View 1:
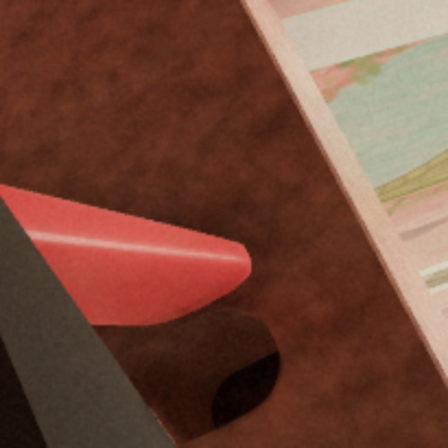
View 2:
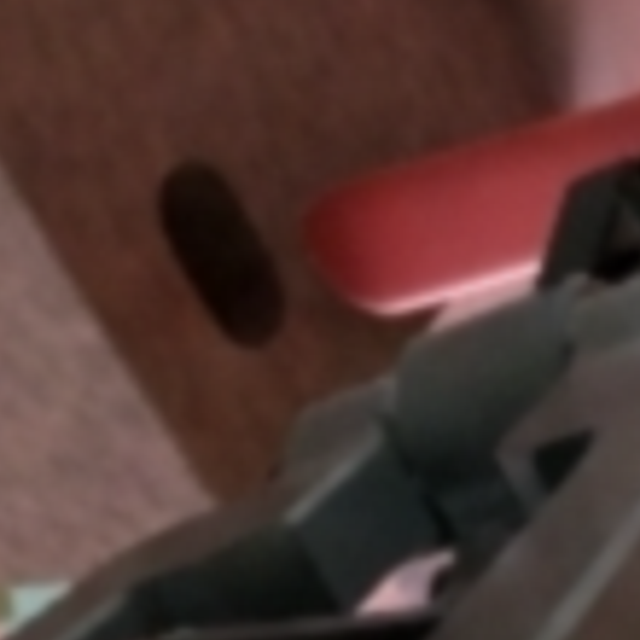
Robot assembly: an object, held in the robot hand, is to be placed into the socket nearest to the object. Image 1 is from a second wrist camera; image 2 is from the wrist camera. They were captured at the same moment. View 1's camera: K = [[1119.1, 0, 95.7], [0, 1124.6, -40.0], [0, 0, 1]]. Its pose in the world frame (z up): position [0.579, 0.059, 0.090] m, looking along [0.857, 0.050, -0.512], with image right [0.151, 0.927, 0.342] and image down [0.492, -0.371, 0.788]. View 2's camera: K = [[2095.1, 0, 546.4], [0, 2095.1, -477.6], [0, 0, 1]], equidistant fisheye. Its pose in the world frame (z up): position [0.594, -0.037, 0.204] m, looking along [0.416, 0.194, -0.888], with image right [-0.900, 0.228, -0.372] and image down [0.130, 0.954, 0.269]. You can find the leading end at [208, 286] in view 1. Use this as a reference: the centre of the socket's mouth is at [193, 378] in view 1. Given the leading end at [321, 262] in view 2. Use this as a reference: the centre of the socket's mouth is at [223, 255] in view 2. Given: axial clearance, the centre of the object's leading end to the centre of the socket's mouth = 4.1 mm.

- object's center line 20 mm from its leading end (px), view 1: [136, 276]
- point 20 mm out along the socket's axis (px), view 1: [129, 362]
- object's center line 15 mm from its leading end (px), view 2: [433, 230]
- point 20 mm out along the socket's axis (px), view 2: [387, 218]
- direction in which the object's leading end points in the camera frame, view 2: [-0.75, 0.42, 0.51]
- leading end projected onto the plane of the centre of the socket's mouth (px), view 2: [290, 269]
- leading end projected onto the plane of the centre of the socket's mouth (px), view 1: [218, 292]
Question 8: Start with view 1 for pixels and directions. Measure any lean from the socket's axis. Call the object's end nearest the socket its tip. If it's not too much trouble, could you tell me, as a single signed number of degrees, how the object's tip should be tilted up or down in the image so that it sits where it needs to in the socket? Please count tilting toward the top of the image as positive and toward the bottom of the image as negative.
-6°
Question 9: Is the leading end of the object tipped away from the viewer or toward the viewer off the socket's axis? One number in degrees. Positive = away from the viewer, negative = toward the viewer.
-1
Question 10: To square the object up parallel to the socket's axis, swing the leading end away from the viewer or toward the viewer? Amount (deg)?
1° away
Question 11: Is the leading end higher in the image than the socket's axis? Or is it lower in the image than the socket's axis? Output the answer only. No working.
higher
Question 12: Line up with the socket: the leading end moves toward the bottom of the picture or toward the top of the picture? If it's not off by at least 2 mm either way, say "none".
down
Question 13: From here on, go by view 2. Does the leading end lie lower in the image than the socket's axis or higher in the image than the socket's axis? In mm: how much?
2.7 mm lower
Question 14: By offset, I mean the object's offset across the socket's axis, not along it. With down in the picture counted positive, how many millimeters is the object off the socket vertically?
2.7 mm
